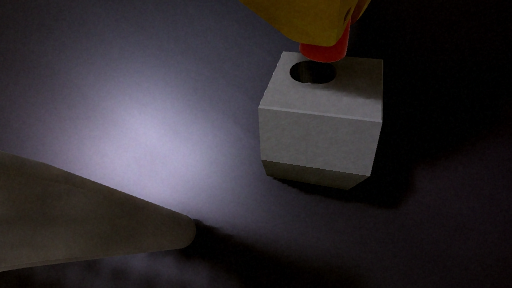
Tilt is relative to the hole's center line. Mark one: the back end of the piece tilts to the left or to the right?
right
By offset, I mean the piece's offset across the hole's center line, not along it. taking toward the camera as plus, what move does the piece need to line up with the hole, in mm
-4 mm
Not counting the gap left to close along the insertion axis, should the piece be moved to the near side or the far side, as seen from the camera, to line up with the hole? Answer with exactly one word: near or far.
far
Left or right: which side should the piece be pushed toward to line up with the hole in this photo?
left
